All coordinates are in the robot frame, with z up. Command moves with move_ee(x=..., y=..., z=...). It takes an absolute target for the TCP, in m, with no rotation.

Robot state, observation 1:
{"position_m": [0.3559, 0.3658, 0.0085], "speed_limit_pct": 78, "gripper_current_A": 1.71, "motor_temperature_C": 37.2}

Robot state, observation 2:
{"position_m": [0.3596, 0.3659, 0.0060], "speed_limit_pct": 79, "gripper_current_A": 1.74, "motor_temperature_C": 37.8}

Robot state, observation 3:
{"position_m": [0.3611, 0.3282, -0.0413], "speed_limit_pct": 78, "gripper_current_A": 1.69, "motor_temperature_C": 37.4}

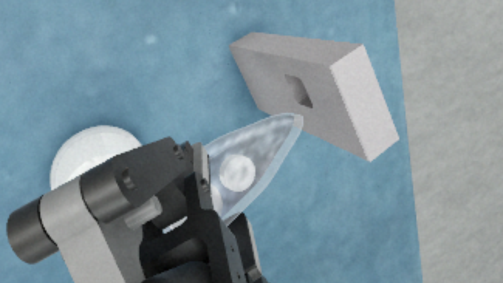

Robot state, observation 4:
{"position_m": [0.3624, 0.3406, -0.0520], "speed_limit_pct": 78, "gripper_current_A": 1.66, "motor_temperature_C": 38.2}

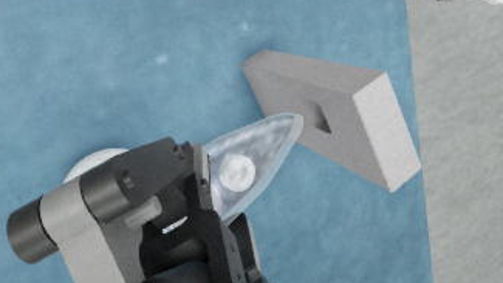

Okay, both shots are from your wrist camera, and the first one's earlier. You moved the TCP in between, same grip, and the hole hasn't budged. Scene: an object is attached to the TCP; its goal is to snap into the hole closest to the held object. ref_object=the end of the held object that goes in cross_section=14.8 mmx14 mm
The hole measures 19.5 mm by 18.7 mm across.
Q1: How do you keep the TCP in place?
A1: move_ee(x=0.3624, y=0.3406, z=-0.0520)
